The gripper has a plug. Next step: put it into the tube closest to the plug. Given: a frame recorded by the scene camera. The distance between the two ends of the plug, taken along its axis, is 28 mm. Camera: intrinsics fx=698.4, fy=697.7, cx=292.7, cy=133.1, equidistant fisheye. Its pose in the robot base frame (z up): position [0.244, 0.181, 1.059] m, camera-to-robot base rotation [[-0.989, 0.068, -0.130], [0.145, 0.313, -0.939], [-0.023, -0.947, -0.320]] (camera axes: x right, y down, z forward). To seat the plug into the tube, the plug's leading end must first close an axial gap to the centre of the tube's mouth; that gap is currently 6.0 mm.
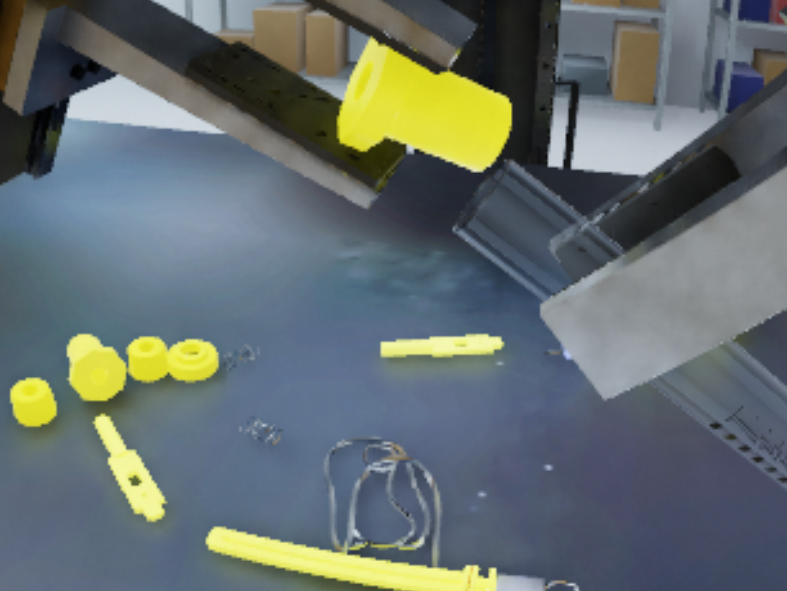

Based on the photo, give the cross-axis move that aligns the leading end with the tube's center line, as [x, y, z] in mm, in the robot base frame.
[5.9, -2.1, -9.4]
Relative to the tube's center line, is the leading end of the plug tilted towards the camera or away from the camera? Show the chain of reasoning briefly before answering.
If it were straight, the plug would be seen about 85° from end-on
It's seen about 66° from end-on
Its tail end leans 85 - 66 = 19° towards the camera, so its leading end points away from the camera
Answer: Away
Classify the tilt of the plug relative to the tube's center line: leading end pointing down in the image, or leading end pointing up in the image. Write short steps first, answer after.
Leading end at (491, 134)
20 mm back along its center line: (402, 97)
If it were straight, that would be at (411, 74)
The difference has a component of 24.4 px down in the image
At about 5.08 px/mm, that's 24.4 / 5.08 = 4.8 mm
Its tail end leans asin(4.8 / 20) = 14° that way, so its leading end points up in the image
Answer: Up
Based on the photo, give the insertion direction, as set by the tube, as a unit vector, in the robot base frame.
[-0.72, 0.43, -0.55]
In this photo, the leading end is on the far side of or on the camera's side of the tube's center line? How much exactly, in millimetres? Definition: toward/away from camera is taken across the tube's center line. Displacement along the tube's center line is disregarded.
Unclear from this view: probably between 8.0 mm to the camera's side and 9.0 mm to the far side. I'd look again from closer, or from another side.
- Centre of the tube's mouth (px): (480, 194)
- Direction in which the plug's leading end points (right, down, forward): [0.92, 0.36, 0.15]
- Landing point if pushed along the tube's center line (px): (514, 152)
